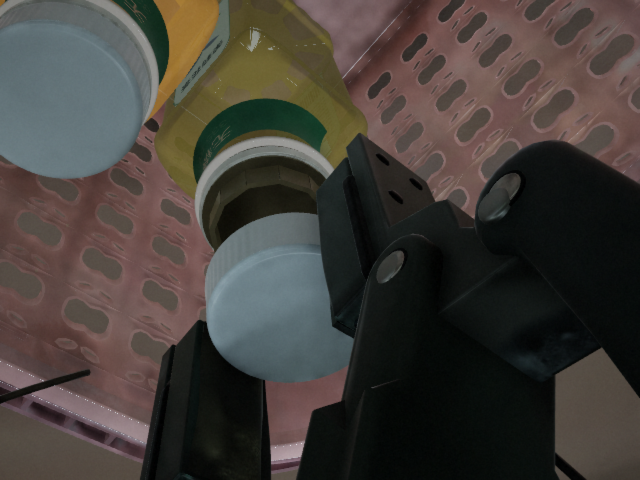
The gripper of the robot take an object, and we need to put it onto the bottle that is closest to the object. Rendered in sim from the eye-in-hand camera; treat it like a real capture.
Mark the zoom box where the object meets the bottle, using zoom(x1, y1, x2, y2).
zoom(110, 110, 410, 410)
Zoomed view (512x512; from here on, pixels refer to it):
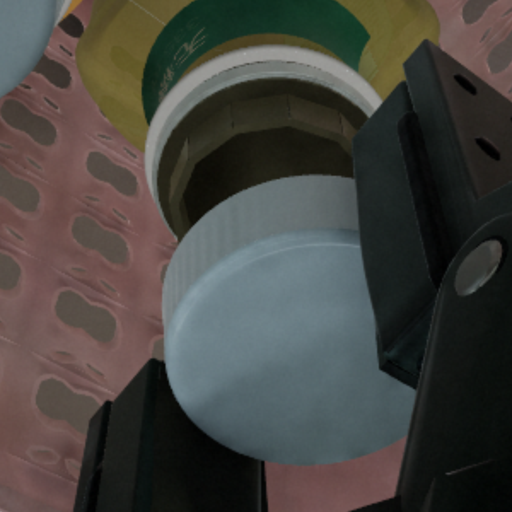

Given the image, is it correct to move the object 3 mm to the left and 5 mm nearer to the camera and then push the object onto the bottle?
No. That move goes the wrong way. Move the object 3 mm to the left and 5 mm further from the camera. Then push it straight on.
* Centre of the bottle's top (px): (277, 213)
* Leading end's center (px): (309, 298)
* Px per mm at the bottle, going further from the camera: 5.4
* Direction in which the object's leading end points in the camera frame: [-0.11, -0.55, 0.83]
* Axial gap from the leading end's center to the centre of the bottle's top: 29 mm
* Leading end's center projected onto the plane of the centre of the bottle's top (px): (293, 184)
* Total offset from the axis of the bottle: 6 mm
